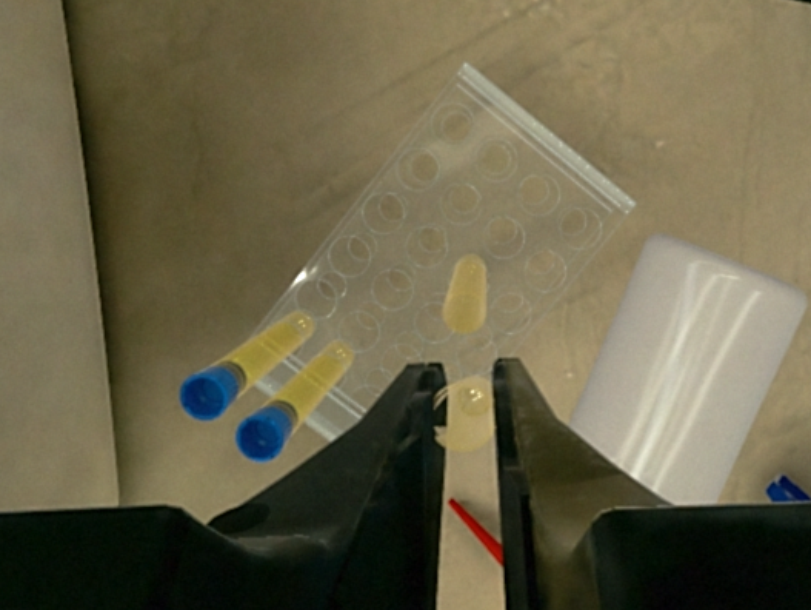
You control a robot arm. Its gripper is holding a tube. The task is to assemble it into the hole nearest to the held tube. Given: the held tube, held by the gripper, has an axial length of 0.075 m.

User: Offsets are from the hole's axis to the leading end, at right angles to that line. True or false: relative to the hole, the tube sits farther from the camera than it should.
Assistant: False

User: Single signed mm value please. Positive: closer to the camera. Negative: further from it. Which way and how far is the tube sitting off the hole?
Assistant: 2.5

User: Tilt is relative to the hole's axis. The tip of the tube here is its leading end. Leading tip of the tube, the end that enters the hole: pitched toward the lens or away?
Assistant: Away

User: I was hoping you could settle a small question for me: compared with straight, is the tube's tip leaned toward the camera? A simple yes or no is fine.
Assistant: No

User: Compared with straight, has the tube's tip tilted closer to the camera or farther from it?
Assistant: Farther from the camera.

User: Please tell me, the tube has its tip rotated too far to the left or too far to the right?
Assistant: Too far to the right.

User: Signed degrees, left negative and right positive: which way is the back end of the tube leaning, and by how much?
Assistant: -2°

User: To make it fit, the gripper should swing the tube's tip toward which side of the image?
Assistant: Left
